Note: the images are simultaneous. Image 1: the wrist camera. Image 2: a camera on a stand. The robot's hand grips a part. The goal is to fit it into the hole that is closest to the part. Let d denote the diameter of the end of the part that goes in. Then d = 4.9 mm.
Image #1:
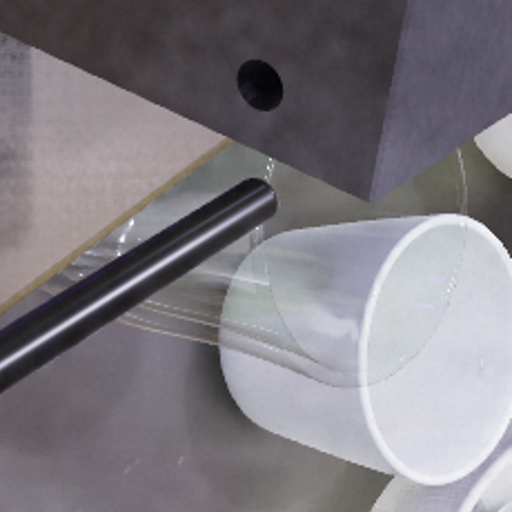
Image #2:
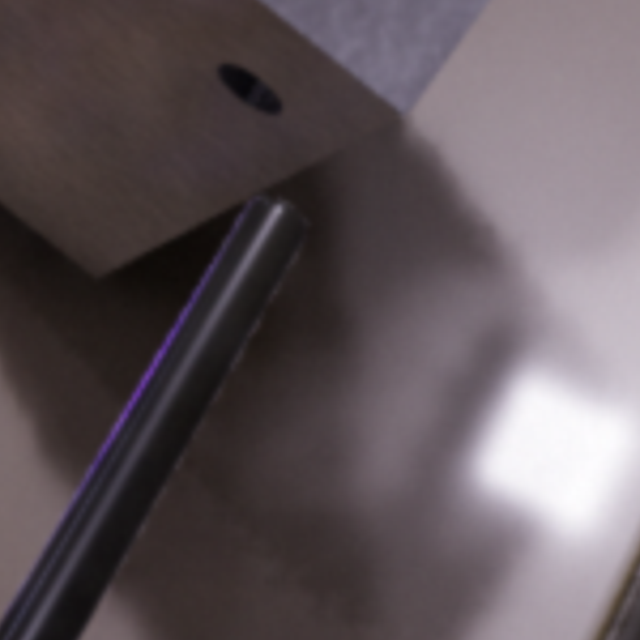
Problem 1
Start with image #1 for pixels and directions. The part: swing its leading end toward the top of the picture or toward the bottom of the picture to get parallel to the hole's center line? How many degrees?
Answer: 1 degree down

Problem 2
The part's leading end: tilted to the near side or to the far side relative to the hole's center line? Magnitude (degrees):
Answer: 8 degrees to the near side

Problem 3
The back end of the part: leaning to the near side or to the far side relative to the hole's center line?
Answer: far side

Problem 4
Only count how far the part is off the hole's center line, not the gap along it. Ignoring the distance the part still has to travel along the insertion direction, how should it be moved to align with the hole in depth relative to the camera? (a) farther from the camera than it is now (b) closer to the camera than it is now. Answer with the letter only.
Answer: a

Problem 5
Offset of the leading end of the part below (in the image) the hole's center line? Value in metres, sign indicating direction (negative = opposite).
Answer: 0.010

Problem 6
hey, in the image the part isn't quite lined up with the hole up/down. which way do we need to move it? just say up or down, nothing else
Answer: up
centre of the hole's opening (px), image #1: (259, 85)
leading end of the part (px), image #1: (265, 194)
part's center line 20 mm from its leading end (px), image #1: (113, 290)
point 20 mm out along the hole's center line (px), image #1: (126, 159)
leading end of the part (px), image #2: (285, 206)
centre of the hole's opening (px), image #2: (249, 89)
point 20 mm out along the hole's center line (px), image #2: (91, 301)
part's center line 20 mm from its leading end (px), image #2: (139, 459)
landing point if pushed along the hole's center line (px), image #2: (349, 117)
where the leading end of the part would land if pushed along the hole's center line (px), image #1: (316, 163)

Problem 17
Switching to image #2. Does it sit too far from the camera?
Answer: No.
